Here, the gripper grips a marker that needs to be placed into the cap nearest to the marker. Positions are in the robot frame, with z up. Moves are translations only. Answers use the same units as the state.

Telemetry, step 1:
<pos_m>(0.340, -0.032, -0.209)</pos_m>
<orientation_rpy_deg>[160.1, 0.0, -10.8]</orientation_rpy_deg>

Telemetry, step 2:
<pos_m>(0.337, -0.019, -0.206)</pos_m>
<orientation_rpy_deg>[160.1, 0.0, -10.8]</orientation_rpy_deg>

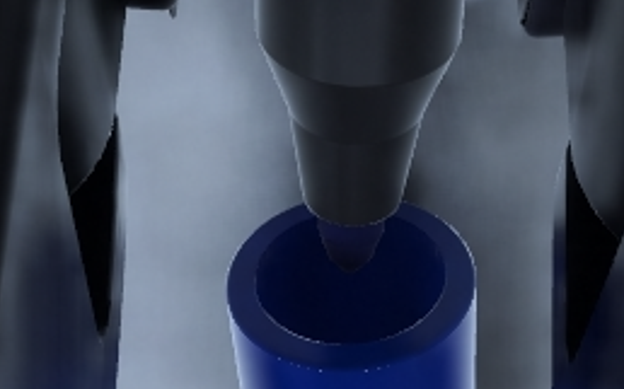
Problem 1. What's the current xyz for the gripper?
(0.337, -0.019, -0.206)
